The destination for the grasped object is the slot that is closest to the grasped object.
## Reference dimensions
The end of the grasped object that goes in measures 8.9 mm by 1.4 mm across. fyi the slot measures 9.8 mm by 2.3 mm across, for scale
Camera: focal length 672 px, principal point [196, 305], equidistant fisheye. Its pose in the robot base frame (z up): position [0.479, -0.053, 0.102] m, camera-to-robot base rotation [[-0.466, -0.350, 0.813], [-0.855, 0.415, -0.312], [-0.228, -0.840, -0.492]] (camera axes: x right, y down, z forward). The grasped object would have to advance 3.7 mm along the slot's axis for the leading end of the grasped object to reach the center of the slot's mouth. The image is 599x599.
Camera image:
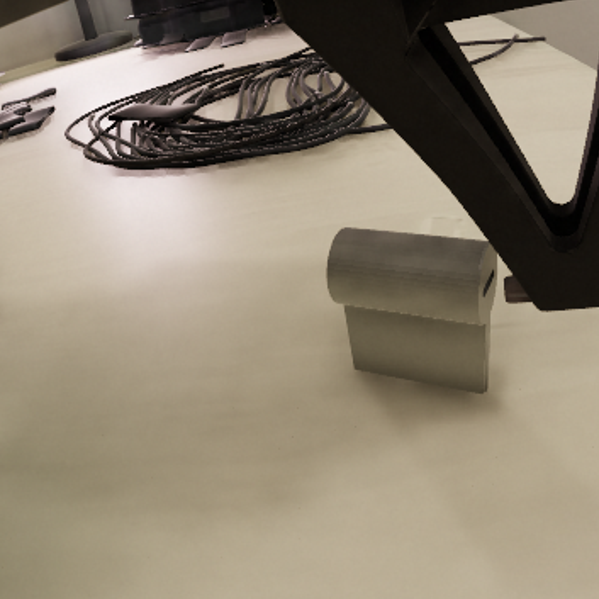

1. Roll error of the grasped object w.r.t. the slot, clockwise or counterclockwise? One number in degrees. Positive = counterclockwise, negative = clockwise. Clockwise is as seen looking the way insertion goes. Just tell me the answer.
1
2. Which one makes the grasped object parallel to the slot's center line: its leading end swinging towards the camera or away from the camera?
Away
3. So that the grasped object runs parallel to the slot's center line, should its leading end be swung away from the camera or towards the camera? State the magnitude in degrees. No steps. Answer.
5 degrees away
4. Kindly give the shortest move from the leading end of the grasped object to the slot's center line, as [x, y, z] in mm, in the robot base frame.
[0.8, -1.6, -0.1]
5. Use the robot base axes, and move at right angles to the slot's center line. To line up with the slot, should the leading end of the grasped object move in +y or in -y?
-y
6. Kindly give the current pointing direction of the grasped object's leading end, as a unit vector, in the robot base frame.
[0.79, 0.60, -0.13]
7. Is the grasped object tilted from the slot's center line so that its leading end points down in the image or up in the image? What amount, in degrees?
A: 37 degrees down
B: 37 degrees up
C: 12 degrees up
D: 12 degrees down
D
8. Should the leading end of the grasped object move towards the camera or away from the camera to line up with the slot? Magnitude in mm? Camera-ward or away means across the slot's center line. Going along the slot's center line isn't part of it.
2 mm away
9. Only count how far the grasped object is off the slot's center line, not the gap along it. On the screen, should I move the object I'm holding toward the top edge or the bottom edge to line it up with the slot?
top
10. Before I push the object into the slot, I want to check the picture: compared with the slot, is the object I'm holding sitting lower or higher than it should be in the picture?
lower
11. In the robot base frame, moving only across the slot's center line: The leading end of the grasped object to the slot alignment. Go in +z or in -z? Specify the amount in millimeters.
0 mm
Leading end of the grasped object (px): [503, 289]
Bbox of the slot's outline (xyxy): [482, 266, 494, 300]
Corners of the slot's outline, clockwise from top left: [493, 266], [494, 276], [482, 300], [482, 291]
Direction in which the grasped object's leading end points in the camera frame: [-0.85, 0.08, 0.52]
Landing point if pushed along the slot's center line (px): [486, 287]
